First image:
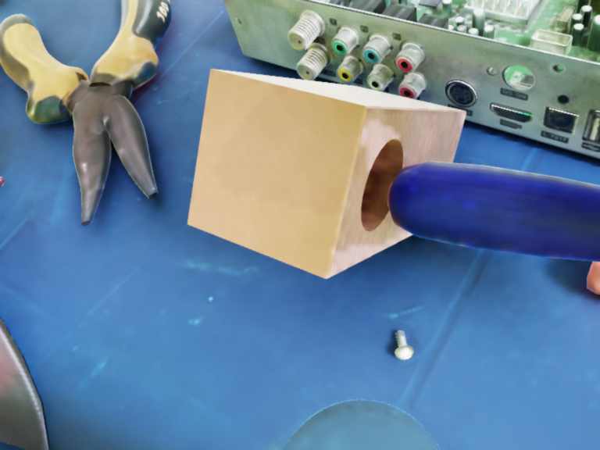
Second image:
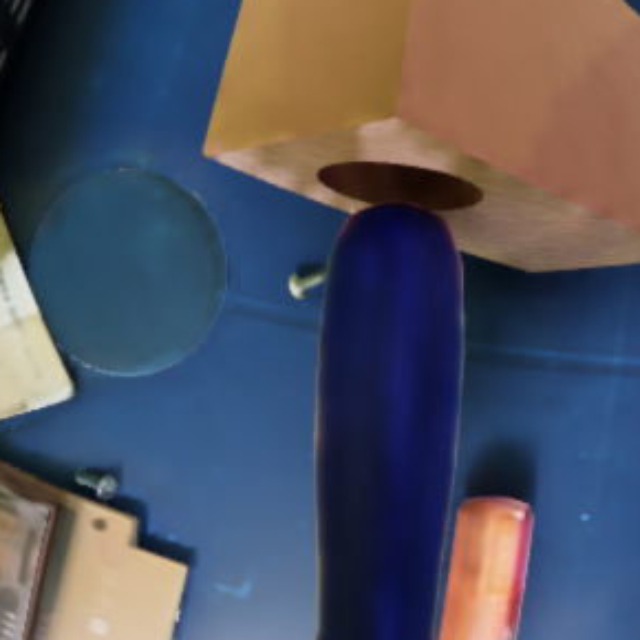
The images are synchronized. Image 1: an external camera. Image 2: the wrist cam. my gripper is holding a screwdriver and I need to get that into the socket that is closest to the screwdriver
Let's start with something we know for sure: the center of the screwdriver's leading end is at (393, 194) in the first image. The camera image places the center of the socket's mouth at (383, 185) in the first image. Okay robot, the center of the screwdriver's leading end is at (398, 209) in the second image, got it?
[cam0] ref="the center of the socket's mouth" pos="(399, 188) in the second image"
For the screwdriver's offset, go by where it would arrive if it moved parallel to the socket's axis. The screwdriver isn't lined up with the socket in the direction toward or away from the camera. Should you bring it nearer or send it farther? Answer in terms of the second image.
Nearer
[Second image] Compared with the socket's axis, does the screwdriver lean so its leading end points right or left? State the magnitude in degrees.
4.5° left
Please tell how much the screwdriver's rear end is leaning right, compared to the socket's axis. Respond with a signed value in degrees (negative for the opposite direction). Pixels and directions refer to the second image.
4.5
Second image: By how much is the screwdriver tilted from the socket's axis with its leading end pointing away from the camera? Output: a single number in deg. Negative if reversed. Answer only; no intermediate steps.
8.3
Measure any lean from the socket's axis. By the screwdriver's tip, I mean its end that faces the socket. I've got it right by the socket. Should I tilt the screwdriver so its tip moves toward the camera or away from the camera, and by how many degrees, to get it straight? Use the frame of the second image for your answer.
Tip toward the camera, 8.3°
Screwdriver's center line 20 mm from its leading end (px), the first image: (472, 206)
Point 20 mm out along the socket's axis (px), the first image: (460, 209)
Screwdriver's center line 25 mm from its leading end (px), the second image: (389, 378)
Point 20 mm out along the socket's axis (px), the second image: (380, 326)
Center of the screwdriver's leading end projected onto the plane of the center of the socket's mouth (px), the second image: (400, 194)
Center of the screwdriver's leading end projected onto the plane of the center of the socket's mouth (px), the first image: (384, 192)
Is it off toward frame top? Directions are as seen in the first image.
No
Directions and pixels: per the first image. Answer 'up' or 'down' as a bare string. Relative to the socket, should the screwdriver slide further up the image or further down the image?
up
